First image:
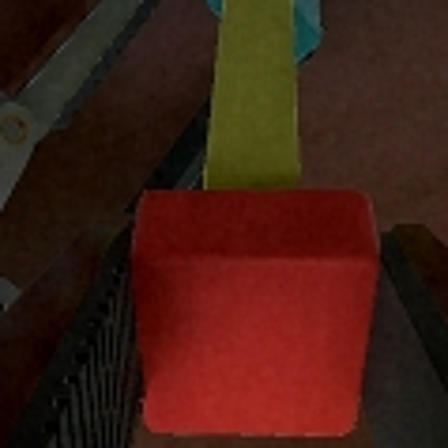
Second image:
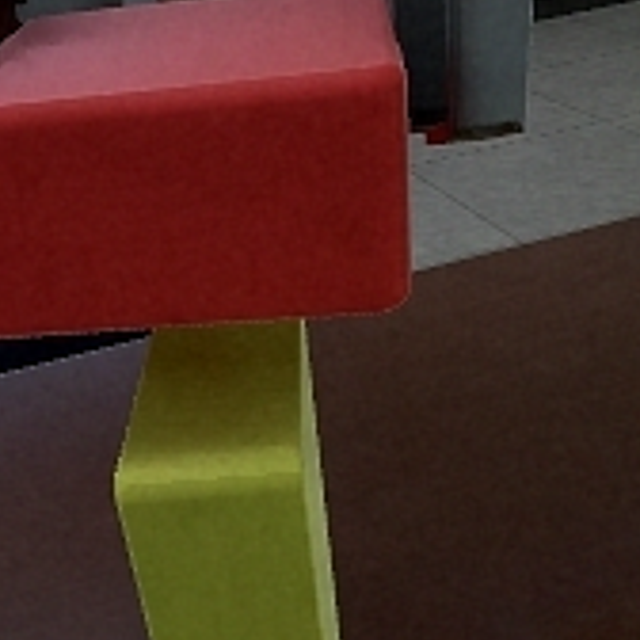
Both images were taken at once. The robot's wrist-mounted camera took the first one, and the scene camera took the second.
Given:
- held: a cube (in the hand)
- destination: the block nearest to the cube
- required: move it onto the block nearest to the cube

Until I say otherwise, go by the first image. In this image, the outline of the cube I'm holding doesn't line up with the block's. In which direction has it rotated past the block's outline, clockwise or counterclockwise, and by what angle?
Clockwise, 2°.

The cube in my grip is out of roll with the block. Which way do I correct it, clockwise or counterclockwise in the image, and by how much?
Counterclockwise, by 2°.

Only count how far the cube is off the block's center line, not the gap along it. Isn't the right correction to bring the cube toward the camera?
No
